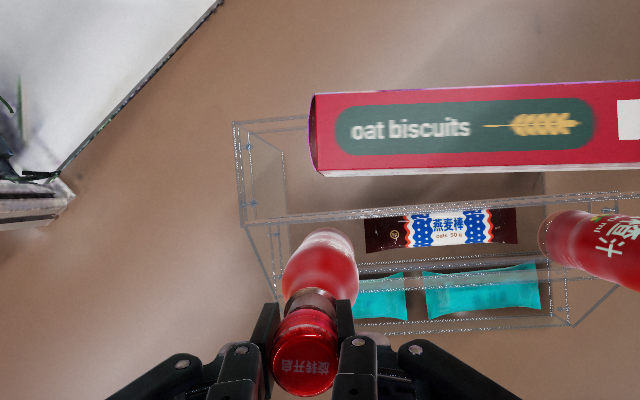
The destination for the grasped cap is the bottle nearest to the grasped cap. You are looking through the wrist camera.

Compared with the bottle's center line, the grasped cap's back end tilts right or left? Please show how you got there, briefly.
Leading end at [307, 339]
10 mm back along its center line: [306, 352]
If it were straight, that would be at [304, 350]
The difference has a component of 2.3 px right
At about 2.5 px/mm, that's 2.3 / 2.5 = 0.9 mm
Its back end leans asin(0.9 / 10) = 5° that way, so its leading end points left
Answer: Right
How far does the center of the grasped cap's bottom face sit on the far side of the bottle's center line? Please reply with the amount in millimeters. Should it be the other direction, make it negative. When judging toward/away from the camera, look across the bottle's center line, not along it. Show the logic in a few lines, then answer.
Leading end at [307, 339], bottle at [308, 331]
Gap along the axis ≈ 4.4 mm
Pushed straight on, it lands at [308, 335]
Its miss has a component of 3.7 px farther from the camera
Scale that way ≈ 2.21 px/mm
Offset = 3.7 / 2.21 = 1.7 mm
Answer: +1.7
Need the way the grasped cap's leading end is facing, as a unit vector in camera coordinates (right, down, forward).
[0.00, -0.11, 0.99]
